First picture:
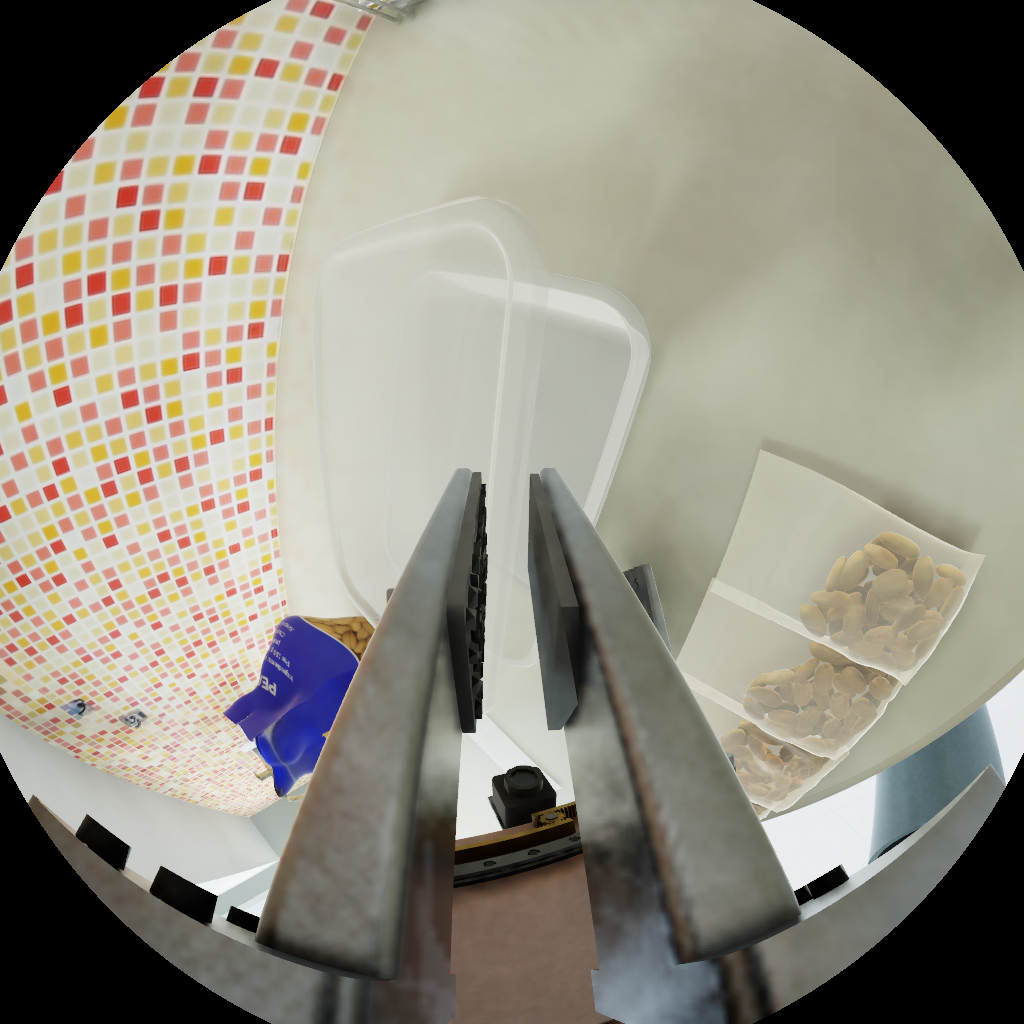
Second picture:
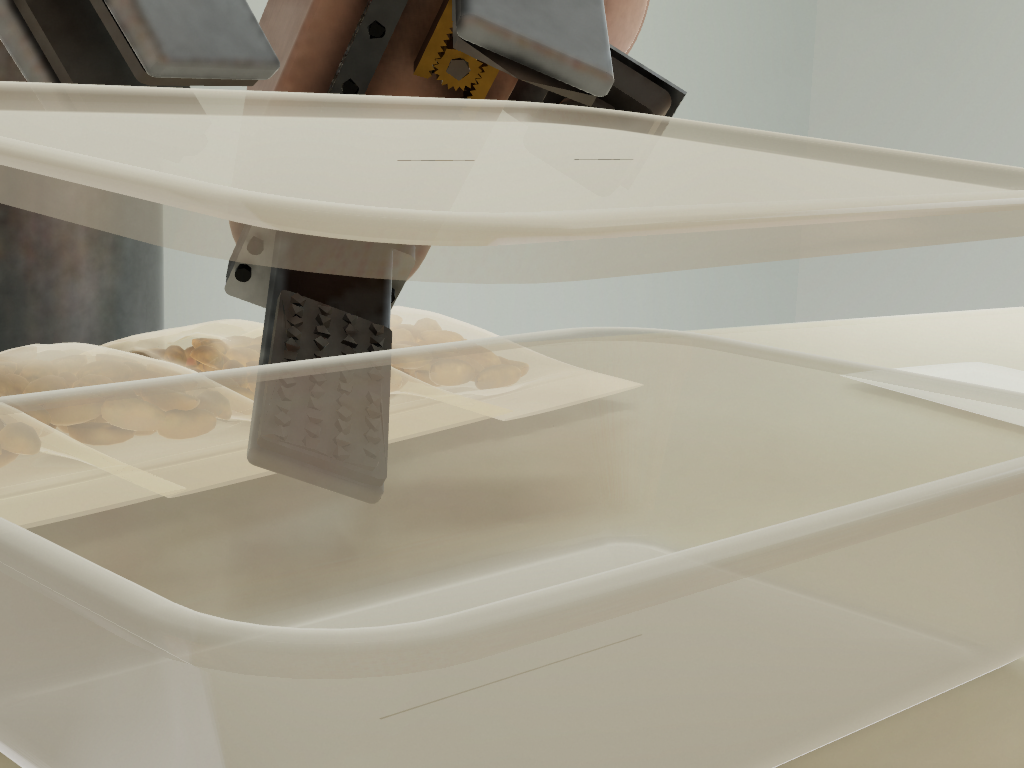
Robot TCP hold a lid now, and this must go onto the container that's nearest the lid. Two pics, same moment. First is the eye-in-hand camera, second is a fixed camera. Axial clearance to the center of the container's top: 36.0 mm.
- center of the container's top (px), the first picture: (464, 478)
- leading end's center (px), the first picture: (388, 480)
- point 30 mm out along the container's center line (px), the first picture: (406, 498)
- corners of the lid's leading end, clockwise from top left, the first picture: (324, 247), (561, 186), (491, 731), (344, 583)
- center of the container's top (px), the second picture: (530, 422)
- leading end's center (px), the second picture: (514, 171)
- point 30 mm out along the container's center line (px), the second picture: (538, 212)
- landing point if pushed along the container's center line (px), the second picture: (505, 434)
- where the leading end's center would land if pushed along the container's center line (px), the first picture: (461, 458)
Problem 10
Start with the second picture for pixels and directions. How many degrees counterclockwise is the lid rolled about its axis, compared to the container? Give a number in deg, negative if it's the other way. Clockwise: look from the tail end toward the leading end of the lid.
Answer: 6
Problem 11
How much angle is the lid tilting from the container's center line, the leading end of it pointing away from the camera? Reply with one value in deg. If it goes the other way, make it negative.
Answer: 2
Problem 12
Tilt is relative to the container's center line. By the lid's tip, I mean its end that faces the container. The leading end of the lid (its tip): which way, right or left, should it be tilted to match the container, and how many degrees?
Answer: Right, 4°
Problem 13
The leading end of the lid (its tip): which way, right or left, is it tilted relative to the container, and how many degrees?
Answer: Left, 4°
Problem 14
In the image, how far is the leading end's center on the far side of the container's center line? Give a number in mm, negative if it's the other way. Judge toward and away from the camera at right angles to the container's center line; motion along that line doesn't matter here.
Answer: -7.7
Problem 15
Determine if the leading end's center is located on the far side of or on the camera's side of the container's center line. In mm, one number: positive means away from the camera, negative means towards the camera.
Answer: -7.7
